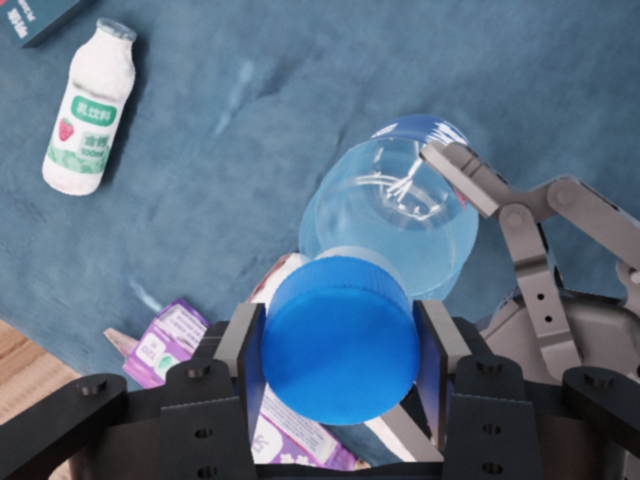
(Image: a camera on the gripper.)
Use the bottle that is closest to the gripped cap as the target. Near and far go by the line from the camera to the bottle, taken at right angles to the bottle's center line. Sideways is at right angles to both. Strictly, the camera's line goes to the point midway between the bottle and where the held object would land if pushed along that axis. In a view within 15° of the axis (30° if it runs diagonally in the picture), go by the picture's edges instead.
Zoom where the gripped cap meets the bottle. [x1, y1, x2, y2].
[250, 200, 490, 440]
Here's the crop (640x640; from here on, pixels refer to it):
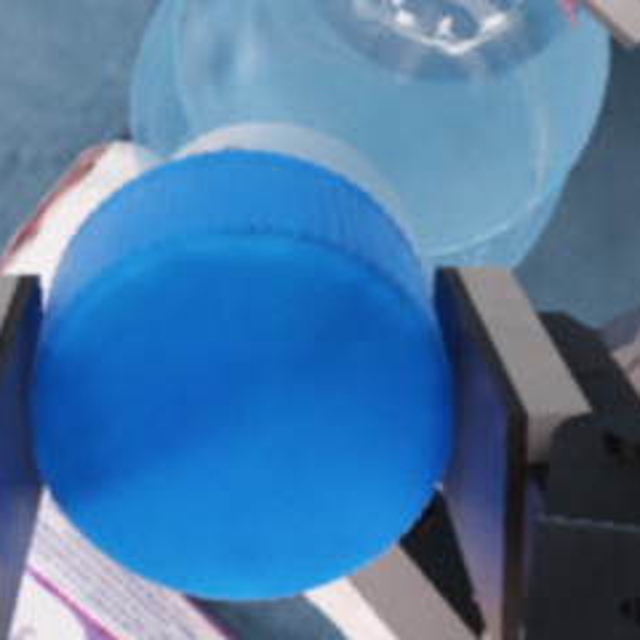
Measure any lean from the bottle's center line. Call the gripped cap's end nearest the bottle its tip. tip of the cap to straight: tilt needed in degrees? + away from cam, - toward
-6°
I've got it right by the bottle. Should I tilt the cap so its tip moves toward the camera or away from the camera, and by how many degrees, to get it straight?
Tip toward the camera, 6°
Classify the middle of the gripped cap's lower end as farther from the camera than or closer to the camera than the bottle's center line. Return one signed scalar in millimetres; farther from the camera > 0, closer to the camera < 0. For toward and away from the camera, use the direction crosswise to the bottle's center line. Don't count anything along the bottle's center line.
-0.6
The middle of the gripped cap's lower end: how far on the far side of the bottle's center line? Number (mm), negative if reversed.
-0.6
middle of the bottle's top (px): [274, 257]
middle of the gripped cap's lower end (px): [237, 327]
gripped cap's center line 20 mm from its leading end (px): [241, 427]
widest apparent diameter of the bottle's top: 290 px
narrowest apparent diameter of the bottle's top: 252 px
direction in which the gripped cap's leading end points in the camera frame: [0.02, -0.33, 0.94]
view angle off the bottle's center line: 28 deg
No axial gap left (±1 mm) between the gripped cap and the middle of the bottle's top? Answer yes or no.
no
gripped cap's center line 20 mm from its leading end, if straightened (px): [188, 425]
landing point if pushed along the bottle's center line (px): [275, 253]
